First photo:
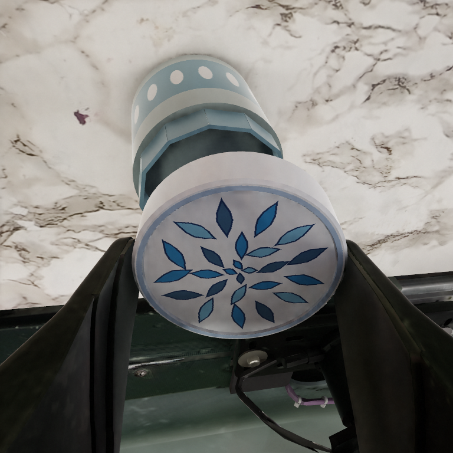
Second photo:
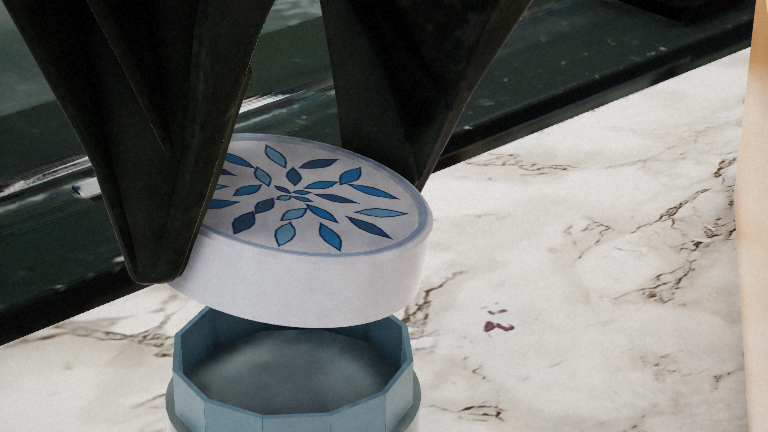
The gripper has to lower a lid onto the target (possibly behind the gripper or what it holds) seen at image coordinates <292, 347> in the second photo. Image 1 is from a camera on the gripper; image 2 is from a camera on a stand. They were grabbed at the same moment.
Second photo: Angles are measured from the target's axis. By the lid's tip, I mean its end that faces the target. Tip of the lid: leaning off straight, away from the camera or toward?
Toward
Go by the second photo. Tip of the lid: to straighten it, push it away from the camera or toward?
Away
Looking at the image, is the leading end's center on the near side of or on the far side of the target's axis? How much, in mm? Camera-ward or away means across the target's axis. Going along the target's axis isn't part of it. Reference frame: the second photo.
Near side, 2 mm
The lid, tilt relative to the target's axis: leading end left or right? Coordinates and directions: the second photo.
Left
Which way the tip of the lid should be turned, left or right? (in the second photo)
It should be turned to the right.
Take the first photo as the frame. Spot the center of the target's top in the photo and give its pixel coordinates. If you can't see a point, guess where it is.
(215, 194)
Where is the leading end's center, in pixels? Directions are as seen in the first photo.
(237, 239)
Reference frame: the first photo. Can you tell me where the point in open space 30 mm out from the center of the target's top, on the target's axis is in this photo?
(230, 249)
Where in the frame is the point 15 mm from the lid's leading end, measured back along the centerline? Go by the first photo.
(239, 271)
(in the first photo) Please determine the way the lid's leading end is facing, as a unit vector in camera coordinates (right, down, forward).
[-0.02, -0.60, 0.80]
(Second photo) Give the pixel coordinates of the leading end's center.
(281, 254)
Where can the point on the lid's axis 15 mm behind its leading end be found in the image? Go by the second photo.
(291, 195)
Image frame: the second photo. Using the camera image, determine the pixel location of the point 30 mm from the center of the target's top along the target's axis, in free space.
(290, 235)
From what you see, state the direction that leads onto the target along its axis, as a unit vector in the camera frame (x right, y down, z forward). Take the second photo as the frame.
[-0.01, 0.88, 0.48]
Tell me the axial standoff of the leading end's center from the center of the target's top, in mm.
26 mm
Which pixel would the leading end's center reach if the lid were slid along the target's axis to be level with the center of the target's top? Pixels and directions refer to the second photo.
(284, 352)
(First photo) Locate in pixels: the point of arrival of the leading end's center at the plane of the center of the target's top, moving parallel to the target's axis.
(223, 192)
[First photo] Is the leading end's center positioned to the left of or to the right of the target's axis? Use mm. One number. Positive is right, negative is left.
3
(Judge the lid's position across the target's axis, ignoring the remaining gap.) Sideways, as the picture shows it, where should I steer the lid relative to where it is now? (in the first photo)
Further left
